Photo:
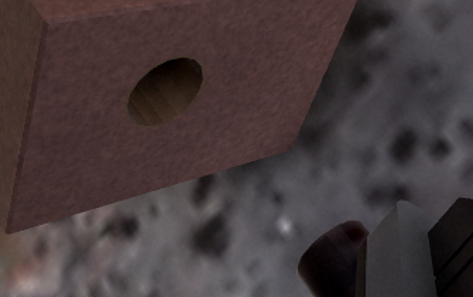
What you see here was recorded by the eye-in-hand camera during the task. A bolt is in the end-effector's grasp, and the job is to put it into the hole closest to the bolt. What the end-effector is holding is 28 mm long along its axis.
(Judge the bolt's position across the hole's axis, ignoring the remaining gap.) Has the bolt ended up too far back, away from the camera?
Yes
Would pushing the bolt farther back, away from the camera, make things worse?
Yes
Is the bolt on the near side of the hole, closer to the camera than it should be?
No
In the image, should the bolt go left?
Yes
